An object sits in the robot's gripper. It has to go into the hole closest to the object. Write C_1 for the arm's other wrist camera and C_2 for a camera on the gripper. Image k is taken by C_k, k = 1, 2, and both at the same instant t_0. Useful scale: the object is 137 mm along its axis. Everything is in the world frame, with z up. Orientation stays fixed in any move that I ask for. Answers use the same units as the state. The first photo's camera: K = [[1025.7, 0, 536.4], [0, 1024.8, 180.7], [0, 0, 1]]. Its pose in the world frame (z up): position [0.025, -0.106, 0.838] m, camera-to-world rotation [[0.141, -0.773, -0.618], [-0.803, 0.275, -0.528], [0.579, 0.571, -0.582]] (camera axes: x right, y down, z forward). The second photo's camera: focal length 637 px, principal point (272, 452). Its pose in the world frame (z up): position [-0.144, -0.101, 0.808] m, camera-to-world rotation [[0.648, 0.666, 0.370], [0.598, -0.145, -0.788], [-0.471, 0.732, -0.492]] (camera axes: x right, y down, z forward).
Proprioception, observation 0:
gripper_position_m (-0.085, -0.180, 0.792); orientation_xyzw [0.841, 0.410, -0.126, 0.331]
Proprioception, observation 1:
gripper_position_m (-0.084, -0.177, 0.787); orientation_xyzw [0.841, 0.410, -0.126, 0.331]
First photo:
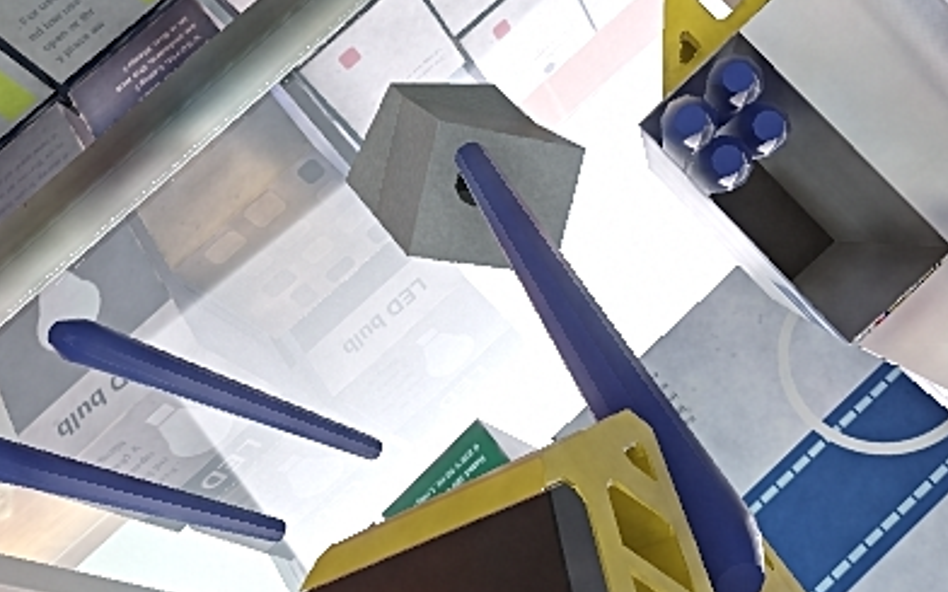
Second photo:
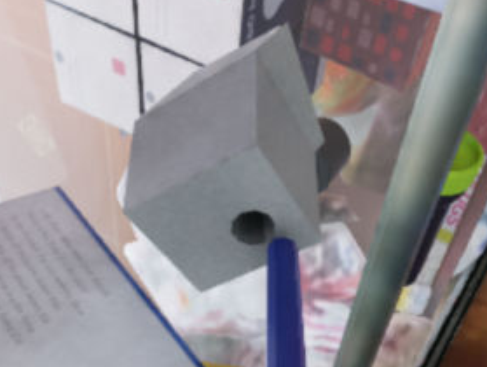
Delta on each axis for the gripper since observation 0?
(0.001, 0.003, -0.005)
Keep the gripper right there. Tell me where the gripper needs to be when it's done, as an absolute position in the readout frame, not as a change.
(-0.084, -0.177, 0.787)
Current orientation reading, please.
[0.841, 0.410, -0.126, 0.331]
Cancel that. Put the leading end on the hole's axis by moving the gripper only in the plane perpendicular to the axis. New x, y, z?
(-0.091, -0.179, 0.791)
